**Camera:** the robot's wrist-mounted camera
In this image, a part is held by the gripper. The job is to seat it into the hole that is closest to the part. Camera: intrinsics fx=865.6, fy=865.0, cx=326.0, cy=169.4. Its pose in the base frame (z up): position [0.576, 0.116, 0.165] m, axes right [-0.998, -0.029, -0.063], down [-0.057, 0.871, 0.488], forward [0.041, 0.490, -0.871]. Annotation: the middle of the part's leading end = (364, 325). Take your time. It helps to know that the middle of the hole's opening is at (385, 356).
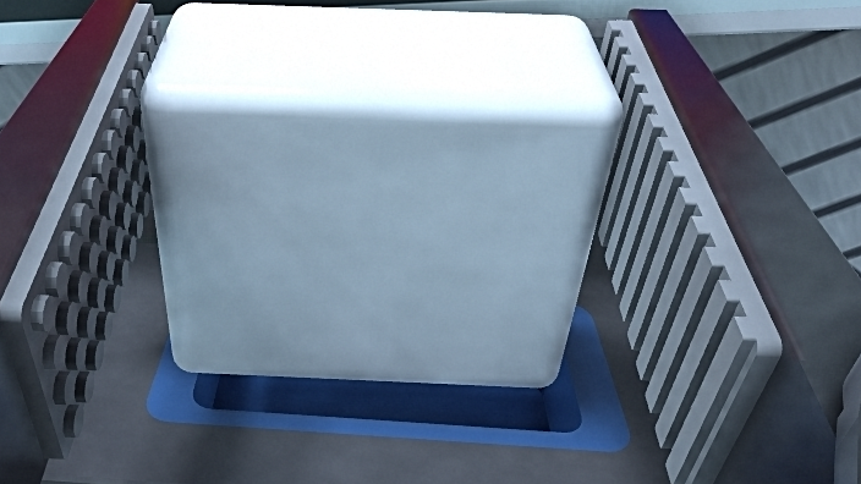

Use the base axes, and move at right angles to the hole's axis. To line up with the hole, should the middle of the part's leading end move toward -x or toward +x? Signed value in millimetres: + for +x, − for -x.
-4.0
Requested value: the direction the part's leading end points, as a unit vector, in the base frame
[-0.01, 0.99, -0.11]
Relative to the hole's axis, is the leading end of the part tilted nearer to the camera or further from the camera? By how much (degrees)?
further, 6°
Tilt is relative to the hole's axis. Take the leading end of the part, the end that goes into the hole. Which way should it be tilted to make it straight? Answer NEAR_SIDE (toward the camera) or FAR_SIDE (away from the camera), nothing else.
NEAR_SIDE
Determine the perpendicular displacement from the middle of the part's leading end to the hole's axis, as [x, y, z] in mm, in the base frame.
[-4.0, 0.0, -2.3]
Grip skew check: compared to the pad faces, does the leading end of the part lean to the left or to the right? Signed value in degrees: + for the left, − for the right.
0
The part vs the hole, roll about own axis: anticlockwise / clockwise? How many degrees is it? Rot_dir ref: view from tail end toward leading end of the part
anticlockwise, 1°
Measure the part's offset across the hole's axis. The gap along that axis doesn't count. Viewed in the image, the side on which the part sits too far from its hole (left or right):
Left
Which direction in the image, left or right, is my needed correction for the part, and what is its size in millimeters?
Right, 3.9 mm
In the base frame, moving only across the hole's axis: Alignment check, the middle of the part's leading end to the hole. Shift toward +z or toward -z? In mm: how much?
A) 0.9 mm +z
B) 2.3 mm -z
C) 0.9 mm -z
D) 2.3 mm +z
B
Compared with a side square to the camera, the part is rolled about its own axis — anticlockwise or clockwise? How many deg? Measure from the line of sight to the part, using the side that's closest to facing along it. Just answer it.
anticlockwise, 2°
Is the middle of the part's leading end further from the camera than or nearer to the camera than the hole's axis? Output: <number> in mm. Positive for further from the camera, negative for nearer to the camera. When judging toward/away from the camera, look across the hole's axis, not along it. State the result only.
-2.4
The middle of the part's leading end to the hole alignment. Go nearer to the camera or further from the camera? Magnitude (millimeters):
further, 2.4 mm
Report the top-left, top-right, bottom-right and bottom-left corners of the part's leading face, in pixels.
(201, 266), (530, 280), (554, 395), (174, 378)
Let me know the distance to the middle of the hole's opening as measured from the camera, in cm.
14.9 cm
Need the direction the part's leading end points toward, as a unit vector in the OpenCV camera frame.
[-0.02, 0.81, 0.58]
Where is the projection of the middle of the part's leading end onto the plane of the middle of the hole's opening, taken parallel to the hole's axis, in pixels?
(361, 364)
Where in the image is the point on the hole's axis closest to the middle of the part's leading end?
(388, 318)
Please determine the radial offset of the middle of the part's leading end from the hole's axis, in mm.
4.6 mm
